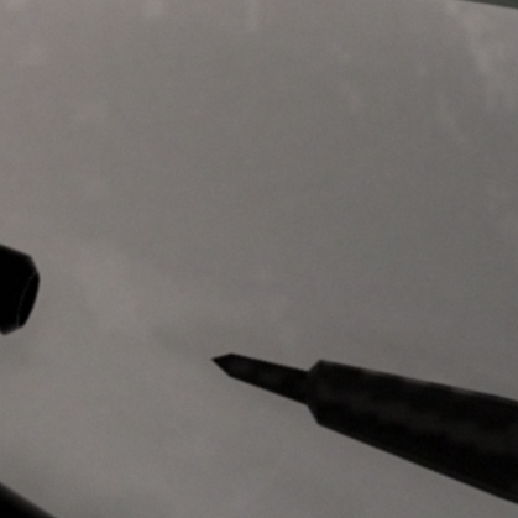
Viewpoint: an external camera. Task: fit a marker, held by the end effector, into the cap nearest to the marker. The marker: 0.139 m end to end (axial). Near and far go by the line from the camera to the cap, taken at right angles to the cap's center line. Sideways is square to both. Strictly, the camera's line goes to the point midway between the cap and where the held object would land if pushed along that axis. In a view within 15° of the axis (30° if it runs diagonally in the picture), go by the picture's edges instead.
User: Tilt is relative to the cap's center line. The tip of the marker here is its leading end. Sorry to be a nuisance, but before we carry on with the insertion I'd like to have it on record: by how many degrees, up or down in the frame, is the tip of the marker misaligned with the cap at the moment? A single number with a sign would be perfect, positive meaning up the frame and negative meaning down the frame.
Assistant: -7°
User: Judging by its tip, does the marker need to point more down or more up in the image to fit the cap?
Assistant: up
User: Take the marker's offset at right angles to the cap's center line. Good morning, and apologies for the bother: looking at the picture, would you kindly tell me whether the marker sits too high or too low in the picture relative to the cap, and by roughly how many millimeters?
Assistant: Too high, by 2 mm
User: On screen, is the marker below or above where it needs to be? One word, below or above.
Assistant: above
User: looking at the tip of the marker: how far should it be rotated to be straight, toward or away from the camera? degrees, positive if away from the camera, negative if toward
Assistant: -12°
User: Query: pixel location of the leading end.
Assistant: (210, 358)
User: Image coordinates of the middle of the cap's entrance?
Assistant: (28, 299)
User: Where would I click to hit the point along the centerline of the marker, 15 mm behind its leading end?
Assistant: (382, 410)
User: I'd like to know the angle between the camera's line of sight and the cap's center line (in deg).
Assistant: 76
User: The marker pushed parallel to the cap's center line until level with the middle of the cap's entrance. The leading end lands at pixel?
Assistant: (34, 284)
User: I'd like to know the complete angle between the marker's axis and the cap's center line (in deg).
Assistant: 14
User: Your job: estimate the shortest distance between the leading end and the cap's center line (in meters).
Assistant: 0.002
